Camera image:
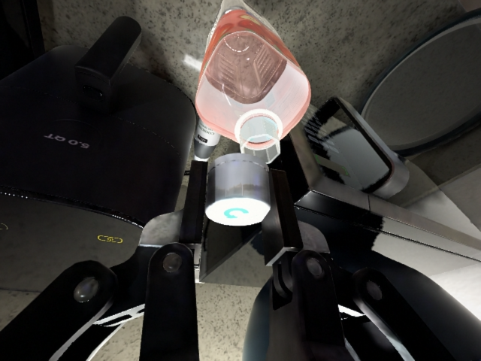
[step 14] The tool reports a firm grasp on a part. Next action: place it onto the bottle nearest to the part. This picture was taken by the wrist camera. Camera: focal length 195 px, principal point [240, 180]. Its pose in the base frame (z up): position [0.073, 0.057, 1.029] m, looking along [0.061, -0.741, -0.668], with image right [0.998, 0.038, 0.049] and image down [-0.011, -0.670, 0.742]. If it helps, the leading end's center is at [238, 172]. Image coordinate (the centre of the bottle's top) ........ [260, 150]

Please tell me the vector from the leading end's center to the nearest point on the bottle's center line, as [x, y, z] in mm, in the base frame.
[14.3, -4.0, 0.0]
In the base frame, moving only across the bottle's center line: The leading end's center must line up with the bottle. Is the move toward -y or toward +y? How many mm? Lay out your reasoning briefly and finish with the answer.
Move to the right ≈ 13.4 mm, along [0.99, 0.17, 0.00]
Move away from the viewer ≈ 6.3 mm, along [0.17, -0.99, 0.00]
y: 13.4 × 0.17 + 6.3 × -0.99 = -4.0 mm
Answer: 4.0 mm -y
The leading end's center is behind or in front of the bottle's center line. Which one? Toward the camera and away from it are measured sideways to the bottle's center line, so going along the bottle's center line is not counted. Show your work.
Leading end at [238, 172], bottle at [260, 150]
Gap along the axis ≈ 22.2 mm
Pushed straight on, it lands at [237, 145]
Its miss has a component of 8.3 px toward the viewer
Scale that way ≈ 1.32 px/mm
Offset = 8.3 / 1.32 = 6.3 mm
Answer: in front
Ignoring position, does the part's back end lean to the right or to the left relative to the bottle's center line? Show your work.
Leading end at [238, 172]
20 mm back along its center line: [239, 208]
If it were straight, that would be at [240, 205]
The difference has a component of 2.4 px to the left
At about 2.23 px/mm, that's 2.4 / 2.23 = 1.1 mm
Its back end leans asin(1.1 / 20) = 3° that way, so its leading end points to the right
Answer: left
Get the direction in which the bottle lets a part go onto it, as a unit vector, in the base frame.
[0.00, 0.00, -1.00]
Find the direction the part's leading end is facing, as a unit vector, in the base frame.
[0.03, 0.13, -0.99]
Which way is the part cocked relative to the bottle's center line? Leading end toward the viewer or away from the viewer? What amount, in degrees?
7° toward
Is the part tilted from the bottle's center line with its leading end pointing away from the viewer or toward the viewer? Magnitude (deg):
7° toward
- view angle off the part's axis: 53°
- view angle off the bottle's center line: 40°
